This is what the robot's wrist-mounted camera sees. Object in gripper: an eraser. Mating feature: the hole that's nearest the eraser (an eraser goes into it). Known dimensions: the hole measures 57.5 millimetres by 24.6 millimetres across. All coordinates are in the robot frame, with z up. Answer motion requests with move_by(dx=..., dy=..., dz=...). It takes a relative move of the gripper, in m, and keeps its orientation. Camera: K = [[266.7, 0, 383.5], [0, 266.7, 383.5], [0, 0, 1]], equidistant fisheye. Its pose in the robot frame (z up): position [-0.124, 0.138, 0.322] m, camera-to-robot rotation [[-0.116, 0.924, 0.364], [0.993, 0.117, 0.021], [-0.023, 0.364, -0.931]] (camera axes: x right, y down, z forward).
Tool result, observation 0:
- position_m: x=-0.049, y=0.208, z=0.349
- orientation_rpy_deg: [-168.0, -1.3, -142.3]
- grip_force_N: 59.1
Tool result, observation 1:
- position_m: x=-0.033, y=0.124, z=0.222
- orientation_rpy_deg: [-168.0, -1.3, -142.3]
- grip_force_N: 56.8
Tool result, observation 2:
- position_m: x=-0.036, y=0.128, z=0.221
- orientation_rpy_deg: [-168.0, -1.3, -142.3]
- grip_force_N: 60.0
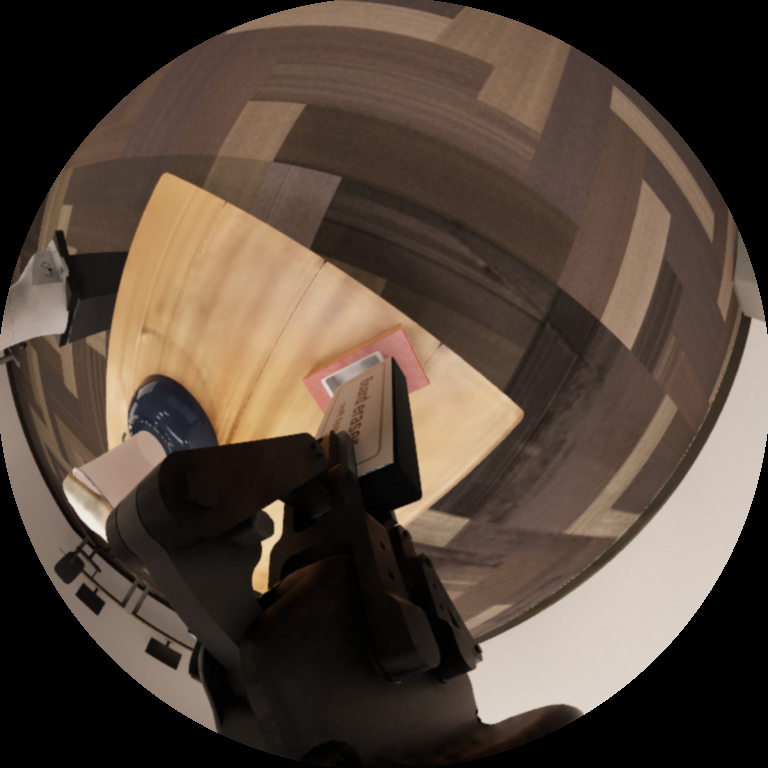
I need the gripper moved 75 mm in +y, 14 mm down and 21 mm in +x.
move_by(dx=0.021, dy=0.075, dz=-0.014)

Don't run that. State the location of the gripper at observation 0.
x=-0.049, y=0.208, z=0.349

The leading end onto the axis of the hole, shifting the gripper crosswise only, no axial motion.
move_by(dx=0.009, dy=-0.016, dz=0.000)
